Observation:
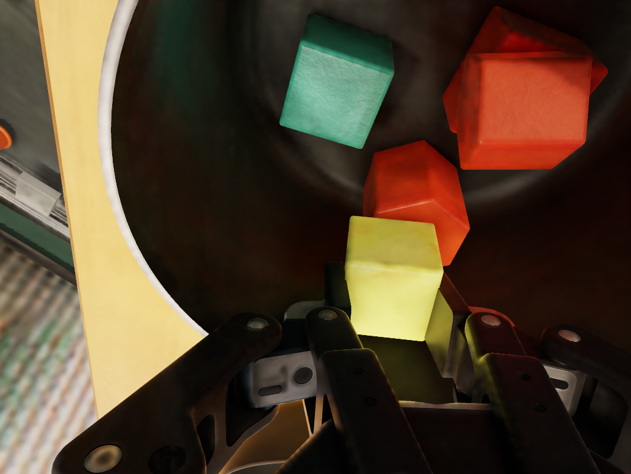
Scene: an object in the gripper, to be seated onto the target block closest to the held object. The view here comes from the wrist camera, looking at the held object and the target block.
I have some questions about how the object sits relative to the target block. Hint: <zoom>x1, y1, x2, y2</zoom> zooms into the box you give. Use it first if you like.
<zoom>210, 90, 500, 380</zoom>
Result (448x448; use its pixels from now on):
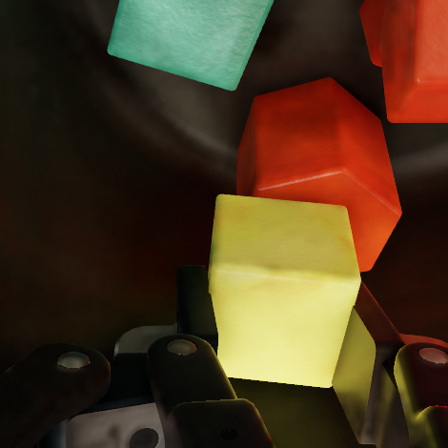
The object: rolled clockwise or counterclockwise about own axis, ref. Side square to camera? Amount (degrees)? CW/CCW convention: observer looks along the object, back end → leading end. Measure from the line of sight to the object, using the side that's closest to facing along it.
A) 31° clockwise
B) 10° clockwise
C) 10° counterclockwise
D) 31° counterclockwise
B
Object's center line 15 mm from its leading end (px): (273, 292)
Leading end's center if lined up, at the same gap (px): (318, 251)
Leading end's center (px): (272, 252)
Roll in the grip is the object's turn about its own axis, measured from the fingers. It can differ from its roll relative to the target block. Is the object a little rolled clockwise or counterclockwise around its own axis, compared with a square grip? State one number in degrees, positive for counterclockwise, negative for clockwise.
0
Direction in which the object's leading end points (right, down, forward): [0.10, -0.58, 0.81]
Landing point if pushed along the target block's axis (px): (271, 233)
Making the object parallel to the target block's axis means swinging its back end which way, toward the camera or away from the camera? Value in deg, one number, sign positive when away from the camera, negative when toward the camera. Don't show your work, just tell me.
9
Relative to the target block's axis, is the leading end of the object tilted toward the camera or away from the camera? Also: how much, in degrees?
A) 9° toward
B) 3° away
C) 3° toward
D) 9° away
D
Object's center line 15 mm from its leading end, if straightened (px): (273, 299)
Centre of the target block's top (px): (316, 231)
